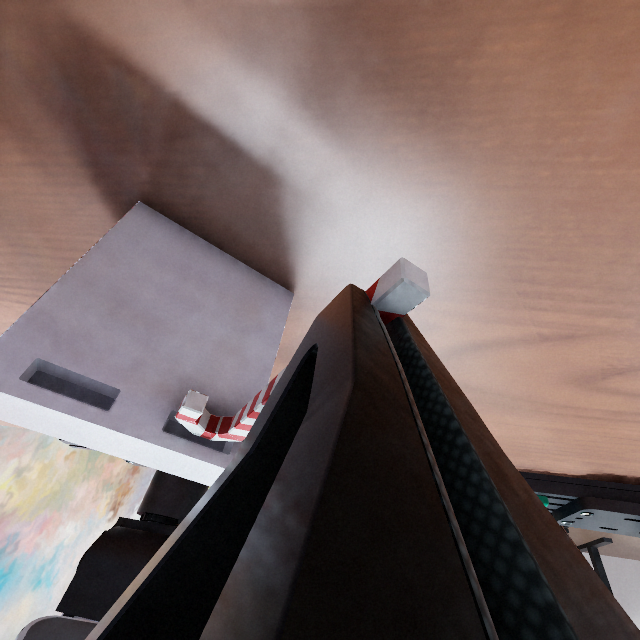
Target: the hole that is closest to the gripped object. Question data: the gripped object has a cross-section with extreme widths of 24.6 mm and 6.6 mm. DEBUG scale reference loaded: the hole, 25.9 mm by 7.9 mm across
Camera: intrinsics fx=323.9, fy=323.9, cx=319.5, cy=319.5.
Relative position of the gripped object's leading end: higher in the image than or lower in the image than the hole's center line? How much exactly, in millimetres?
1 mm higher

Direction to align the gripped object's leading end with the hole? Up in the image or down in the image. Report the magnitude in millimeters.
1 mm down

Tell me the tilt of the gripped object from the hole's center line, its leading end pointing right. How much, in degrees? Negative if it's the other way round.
3

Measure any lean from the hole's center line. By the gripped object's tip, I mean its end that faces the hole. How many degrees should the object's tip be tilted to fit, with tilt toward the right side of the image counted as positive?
-3°

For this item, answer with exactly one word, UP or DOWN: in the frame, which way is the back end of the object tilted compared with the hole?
UP

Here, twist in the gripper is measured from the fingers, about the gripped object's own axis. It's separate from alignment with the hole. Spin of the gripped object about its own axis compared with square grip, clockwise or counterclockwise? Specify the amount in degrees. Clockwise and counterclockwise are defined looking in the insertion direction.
1° counterclockwise

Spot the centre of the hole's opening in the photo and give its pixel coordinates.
(201, 432)

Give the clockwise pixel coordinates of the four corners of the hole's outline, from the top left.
(171, 409), (236, 434), (229, 455), (161, 430)

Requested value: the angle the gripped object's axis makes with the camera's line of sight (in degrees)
23

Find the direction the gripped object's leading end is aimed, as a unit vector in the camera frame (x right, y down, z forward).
[-0.53, 0.53, 0.66]

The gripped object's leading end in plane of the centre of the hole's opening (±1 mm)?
Yes

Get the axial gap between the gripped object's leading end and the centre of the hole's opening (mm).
1

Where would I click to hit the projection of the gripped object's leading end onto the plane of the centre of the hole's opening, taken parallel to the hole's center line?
(204, 429)

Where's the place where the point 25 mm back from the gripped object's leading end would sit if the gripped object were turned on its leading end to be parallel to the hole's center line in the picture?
(231, 409)
